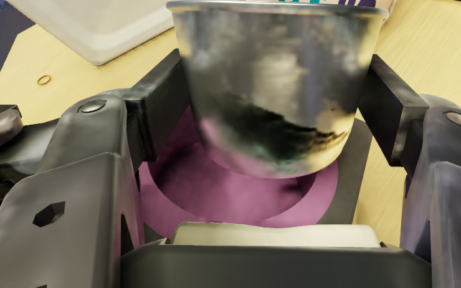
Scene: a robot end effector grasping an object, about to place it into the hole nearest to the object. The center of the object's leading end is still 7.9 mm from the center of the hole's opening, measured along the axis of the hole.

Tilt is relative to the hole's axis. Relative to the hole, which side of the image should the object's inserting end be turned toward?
Left

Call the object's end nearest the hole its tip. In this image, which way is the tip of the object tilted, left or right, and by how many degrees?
Right, 9 degrees

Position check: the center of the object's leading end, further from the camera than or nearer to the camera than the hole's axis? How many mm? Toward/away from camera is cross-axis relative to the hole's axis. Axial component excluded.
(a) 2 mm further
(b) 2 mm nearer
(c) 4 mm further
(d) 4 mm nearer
d

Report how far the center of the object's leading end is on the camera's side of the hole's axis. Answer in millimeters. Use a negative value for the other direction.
4

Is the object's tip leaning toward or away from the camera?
It's leaning toward the camera.
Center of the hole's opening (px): (239, 136)
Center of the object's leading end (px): (272, 134)
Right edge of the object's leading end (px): (340, 137)
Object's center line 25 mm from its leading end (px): (274, 75)
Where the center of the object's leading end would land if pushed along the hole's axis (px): (268, 149)
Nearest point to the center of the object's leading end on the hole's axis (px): (241, 122)
